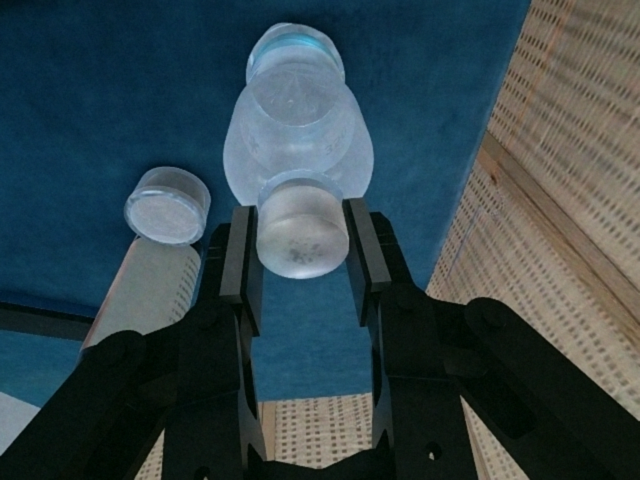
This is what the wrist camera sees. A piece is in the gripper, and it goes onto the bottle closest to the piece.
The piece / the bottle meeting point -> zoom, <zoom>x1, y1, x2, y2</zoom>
<zoom>200, 130, 340, 270</zoom>
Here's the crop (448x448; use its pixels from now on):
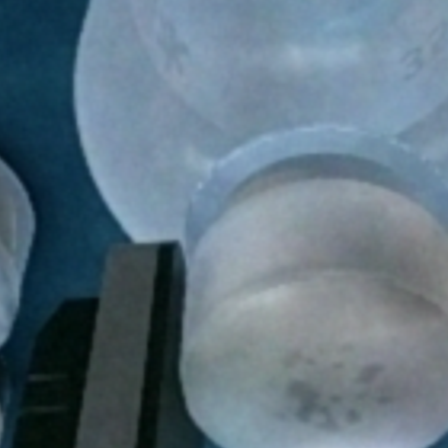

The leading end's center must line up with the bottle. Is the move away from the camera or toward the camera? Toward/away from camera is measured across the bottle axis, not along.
toward

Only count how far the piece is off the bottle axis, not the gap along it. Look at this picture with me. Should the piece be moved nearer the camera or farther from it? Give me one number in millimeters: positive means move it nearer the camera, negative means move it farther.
+2 mm

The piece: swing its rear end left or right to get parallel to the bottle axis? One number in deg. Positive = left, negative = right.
1
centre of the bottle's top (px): (325,247)
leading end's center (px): (324,288)
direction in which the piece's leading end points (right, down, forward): [-0.09, -0.72, 0.69]
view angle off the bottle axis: 40°
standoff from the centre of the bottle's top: 5 mm
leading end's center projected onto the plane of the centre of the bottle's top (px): (323,261)
